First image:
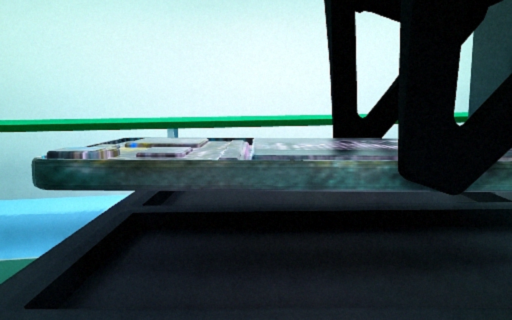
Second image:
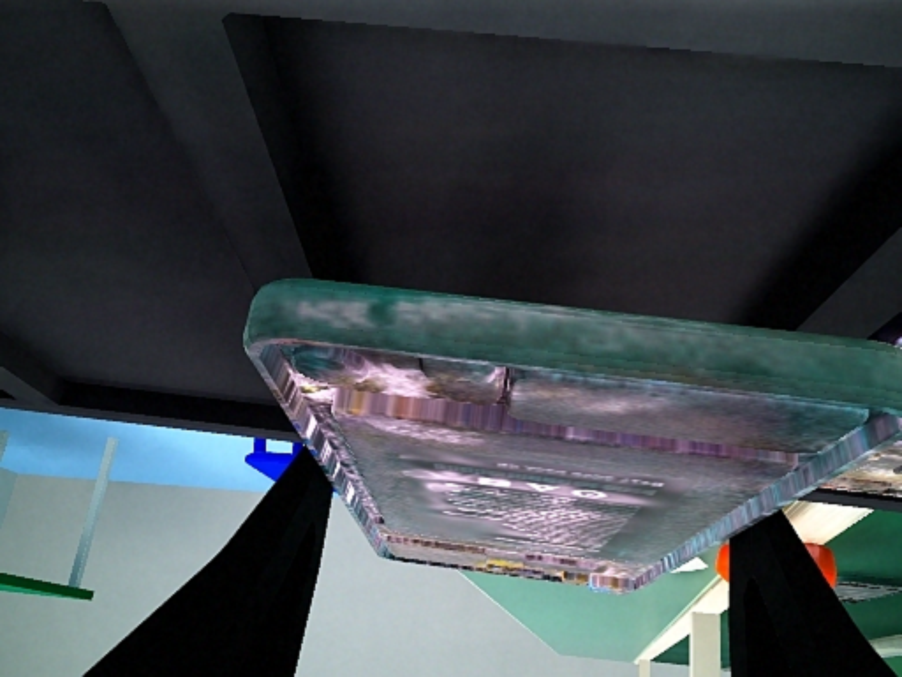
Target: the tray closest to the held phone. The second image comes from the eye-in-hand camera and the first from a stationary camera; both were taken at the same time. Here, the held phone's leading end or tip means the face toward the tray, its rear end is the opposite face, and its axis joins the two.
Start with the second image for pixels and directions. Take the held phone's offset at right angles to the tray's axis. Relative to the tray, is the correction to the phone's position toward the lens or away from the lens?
Toward the lens
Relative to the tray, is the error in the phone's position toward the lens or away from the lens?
Away from the lens
